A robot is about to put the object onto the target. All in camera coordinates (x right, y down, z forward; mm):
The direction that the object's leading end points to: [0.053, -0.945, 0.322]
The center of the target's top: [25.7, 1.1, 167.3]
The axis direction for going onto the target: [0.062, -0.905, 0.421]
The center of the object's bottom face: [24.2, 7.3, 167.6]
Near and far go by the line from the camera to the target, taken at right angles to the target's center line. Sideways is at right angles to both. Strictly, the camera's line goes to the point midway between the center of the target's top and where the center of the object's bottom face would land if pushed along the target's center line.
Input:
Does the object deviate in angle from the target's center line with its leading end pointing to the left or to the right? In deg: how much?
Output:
0°

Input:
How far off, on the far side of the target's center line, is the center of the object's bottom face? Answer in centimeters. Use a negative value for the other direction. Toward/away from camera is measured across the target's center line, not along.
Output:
+0.27

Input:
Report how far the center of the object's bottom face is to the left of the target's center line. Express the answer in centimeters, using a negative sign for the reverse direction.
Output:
+0.15

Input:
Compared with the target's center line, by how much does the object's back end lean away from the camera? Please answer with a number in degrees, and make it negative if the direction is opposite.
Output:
+6
